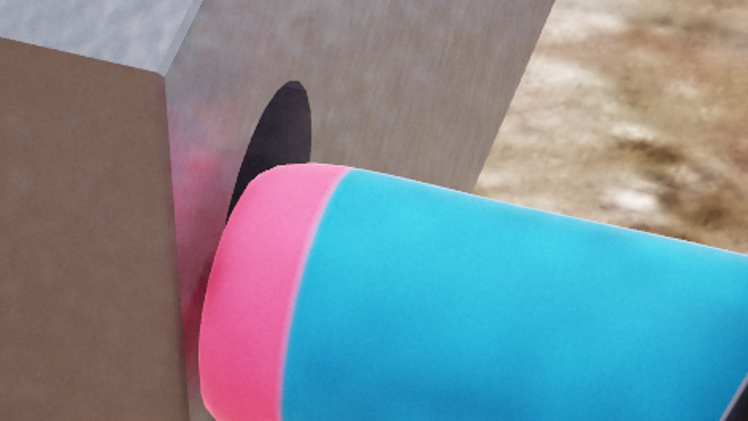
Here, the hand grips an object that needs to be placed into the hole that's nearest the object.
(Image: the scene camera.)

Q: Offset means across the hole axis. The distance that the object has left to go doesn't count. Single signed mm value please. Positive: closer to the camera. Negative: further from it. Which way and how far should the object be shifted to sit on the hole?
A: -15.6
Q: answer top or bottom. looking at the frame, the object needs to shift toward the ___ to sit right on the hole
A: top
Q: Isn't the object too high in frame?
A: No
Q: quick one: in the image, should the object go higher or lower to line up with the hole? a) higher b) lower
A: a
